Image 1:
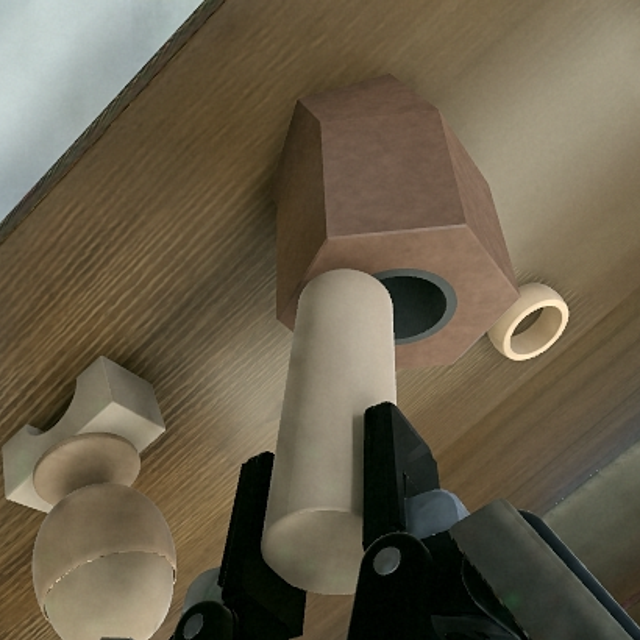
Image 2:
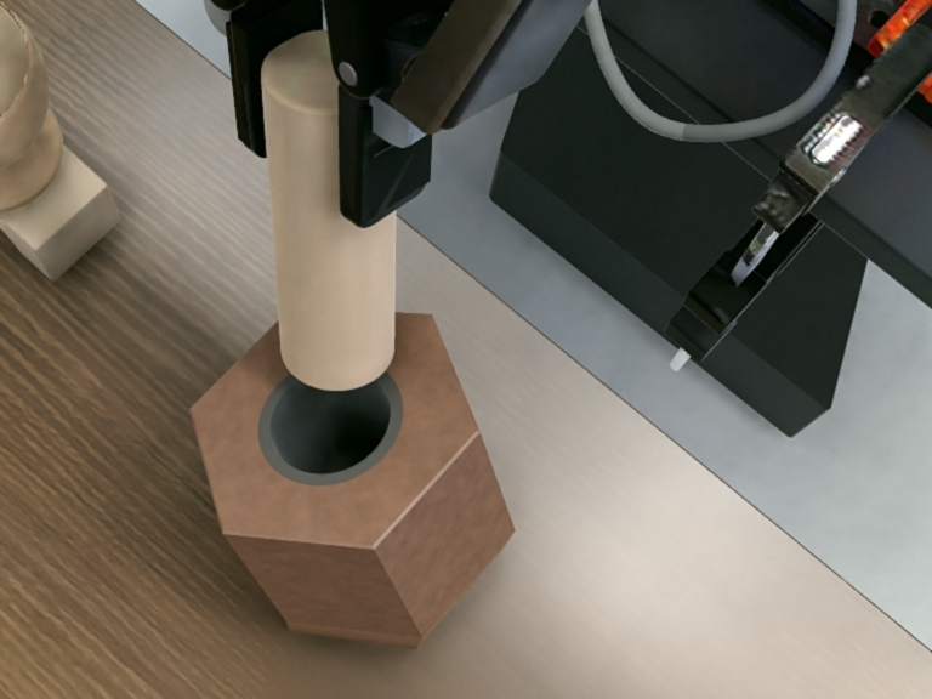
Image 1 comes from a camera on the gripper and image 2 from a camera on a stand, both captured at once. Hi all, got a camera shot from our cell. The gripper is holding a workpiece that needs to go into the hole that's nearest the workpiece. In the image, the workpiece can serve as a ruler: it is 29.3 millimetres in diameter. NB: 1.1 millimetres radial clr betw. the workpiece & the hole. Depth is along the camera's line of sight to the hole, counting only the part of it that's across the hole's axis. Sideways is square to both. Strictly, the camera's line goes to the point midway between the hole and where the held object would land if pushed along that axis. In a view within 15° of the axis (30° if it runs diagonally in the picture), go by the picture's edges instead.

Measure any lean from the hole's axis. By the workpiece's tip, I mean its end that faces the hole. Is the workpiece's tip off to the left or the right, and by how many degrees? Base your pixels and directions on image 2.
The left, 16°
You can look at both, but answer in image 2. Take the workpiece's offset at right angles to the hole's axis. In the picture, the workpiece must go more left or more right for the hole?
More left
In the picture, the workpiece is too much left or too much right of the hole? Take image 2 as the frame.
Too much right
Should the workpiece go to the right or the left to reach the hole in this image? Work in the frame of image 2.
The left
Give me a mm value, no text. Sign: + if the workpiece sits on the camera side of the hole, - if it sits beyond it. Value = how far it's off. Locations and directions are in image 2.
-16
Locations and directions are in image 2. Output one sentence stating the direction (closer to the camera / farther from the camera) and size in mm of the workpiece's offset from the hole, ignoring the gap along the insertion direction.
The workpiece is 16 mm farther from the camera.
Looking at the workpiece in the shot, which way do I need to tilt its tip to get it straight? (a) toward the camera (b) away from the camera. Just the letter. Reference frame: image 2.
b
